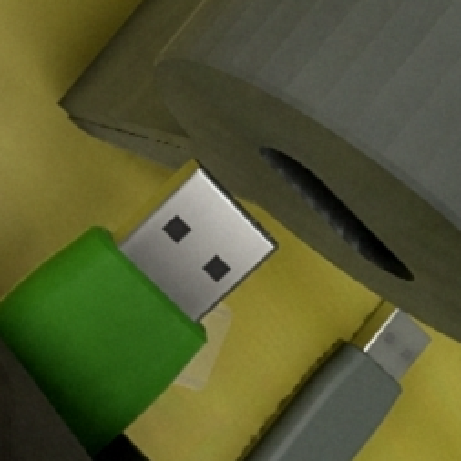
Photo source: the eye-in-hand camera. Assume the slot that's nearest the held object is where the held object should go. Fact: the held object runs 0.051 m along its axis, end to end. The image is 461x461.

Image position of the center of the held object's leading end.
[237, 200]

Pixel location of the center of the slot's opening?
[336, 215]

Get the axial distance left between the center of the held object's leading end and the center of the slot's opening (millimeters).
5.1

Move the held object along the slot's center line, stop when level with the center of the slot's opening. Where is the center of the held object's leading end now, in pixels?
[269, 161]

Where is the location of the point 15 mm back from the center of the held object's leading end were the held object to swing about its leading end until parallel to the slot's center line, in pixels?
[142, 317]

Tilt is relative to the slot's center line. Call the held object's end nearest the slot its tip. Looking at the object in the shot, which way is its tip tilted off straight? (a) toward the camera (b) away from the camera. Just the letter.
a

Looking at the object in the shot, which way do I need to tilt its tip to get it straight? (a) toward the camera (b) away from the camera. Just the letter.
b

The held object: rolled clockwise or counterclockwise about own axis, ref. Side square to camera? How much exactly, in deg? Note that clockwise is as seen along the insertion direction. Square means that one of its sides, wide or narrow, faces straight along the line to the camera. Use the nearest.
18.5 degrees clockwise

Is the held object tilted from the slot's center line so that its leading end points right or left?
Right

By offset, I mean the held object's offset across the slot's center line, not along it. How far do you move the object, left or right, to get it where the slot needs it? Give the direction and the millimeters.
8.4 mm right

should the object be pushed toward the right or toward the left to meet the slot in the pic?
toward the right
